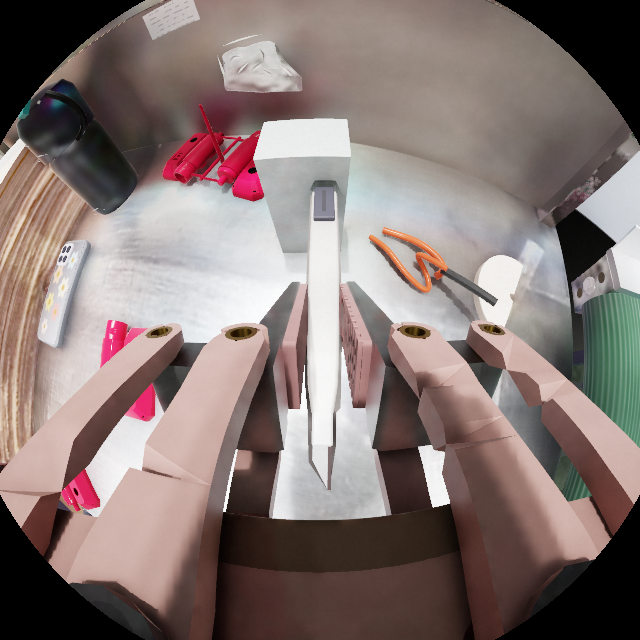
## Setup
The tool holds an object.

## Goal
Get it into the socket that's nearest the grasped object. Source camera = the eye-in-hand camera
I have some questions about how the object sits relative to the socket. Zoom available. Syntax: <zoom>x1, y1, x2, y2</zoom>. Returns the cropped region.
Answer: <zoom>280, 140, 410, 270</zoom>
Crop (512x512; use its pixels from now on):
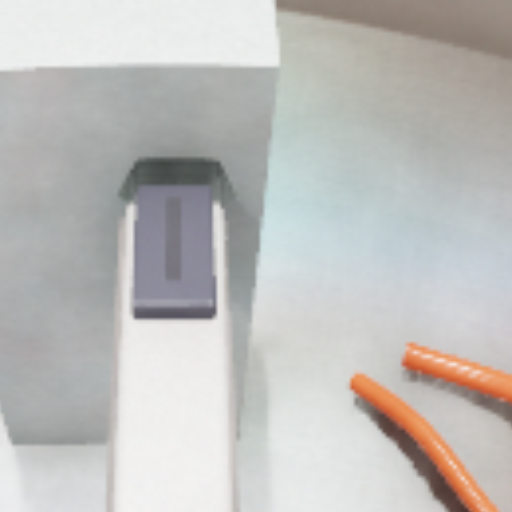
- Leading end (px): (172, 204)
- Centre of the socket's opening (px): (176, 182)
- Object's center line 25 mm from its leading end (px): (171, 312)
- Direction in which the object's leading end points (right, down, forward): [0.01, -0.93, 0.37]
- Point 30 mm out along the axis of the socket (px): (175, 328)
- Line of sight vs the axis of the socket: 46°
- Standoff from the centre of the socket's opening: 5 mm
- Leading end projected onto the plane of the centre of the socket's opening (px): (172, 183)
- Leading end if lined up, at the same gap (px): (176, 203)
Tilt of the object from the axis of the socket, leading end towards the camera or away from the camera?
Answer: Away
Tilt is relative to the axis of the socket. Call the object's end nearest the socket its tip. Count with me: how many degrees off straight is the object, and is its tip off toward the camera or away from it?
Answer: 8 degrees, away from the camera.
